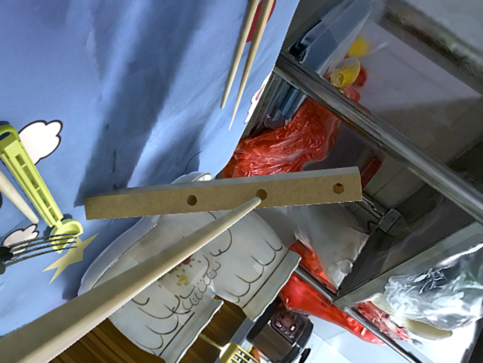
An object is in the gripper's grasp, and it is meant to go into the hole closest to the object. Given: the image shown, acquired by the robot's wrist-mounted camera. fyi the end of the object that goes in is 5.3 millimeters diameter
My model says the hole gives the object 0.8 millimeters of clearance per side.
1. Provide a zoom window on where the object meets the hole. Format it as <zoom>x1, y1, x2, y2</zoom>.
<zoom>220, 150, 320, 250</zoom>
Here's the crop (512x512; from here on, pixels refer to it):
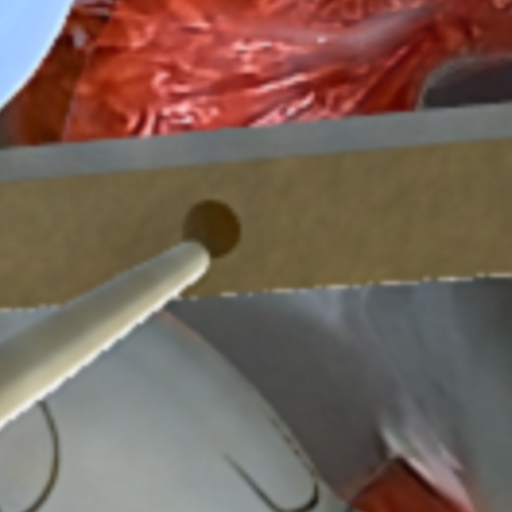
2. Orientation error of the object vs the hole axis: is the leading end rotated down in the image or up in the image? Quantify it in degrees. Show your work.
Leading end at (194,256)
50 mm back along its center line: (37,357)
If it were straight, that would be at (66,344)
The difference has a component of 14.4 px down in the image
At about 11.61 px/mm, that's 14.4 / 11.61 = 1.2 mm
Its tail end leans asin(1.2 / 50) = 1° that way, so its leading end points up in the image
Answer: 1° up
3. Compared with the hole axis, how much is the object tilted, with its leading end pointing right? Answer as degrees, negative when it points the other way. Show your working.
Leading end at (194,256)
50 mm back along its center line: (37,357)
If it were straight, that would be at (66,344)
The difference has a component of 30.0 px left
At about 11.42 px/mm, that's 30.0 / 11.42 = 2.6 mm
Its tail end leans asin(2.6 / 50) = 3° that way, so its leading end points right
Answer: 3
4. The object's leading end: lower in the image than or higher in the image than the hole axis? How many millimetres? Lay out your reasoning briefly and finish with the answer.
Leading end at (194,256), hole at (211,229)
Gap along the axis ≈ 24.4 mm
Pushed straight in, it lands at (238,226)
Its miss has a component of 4.2 px up in the image
Scale that way ≈ 8.27 px/mm
Offset = 4.2 / 8.27 = 0.5 mm
Answer: 0.5 mm higher
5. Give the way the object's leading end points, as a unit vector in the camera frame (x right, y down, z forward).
[0.31, -0.13, 0.94]
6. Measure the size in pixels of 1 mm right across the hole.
8.2
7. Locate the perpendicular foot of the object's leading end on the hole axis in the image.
(164,260)
